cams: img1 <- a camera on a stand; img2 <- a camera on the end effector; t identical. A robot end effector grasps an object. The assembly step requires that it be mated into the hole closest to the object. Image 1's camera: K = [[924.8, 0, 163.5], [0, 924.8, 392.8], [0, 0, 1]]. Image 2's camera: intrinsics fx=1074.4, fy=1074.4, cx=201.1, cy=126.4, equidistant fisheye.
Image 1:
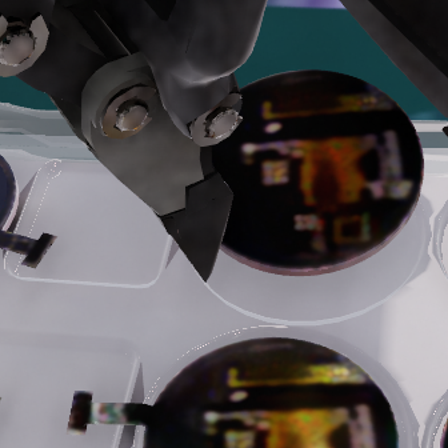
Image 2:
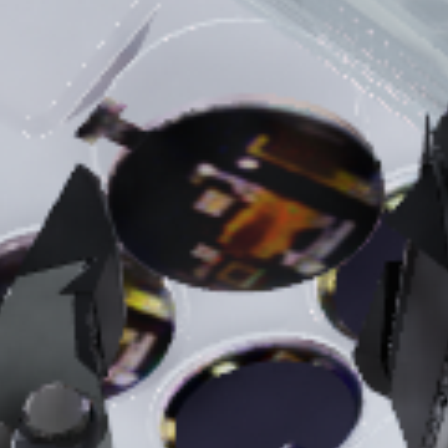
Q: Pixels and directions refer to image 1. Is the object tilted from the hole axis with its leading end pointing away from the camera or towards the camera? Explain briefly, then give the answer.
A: Leading end at (302, 173)
10 mm back along its center line: (302, 143)
If it were straight, that would be at (302, 133)
The difference has a component of 8.4 px towards the camera
At about 3.6 px/mm, that's 8.4 / 3.6 = 2.3 mm
Its tail end leans asin(2.3 / 10) = 13° that way, so its leading end points away from the camera
Answer: Away
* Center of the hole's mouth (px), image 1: (304, 228)
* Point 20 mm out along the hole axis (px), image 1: (304, 154)
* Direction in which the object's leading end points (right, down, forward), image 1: [0.15, 0.36, 0.92]
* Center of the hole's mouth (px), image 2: (231, 147)
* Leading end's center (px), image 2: (244, 194)
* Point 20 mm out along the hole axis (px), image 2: (251, 215)
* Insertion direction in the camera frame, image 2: [-0.13, -0.53, 0.84]
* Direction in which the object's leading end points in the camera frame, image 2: [-0.01, -0.69, 0.72]
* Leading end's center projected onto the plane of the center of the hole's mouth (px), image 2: (230, 144)
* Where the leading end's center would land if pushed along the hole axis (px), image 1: (303, 227)
